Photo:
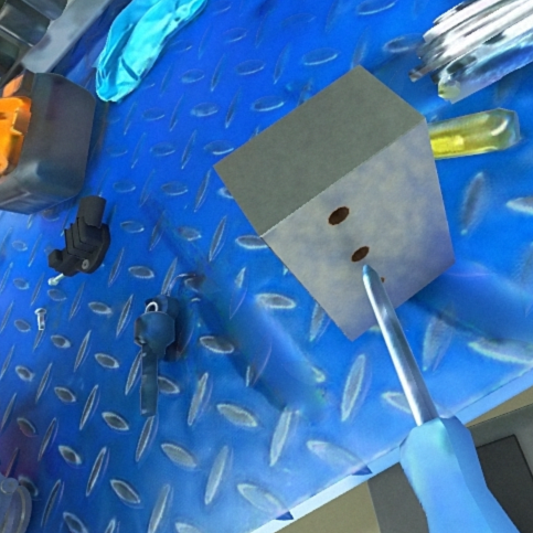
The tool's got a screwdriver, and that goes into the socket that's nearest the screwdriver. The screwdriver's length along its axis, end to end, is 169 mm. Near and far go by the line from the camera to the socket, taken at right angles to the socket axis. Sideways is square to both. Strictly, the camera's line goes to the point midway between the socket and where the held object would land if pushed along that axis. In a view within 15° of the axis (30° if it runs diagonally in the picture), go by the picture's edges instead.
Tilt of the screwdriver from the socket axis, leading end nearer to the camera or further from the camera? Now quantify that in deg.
Further, 23°

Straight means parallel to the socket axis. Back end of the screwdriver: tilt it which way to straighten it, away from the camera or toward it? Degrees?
Away from the camera, 23°

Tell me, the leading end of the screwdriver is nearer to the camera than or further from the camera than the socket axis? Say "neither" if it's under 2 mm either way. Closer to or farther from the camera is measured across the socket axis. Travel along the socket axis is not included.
Further

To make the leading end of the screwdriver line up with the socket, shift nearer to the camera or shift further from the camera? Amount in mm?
Nearer, 7.1 mm

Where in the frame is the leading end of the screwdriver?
(366, 266)

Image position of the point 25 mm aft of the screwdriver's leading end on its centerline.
(384, 311)

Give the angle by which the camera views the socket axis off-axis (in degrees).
57°

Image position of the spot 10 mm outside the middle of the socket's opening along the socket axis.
(376, 273)

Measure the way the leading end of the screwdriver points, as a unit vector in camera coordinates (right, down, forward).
[-0.22, -0.52, 0.82]

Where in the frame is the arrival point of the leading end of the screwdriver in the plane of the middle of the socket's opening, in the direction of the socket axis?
(364, 264)
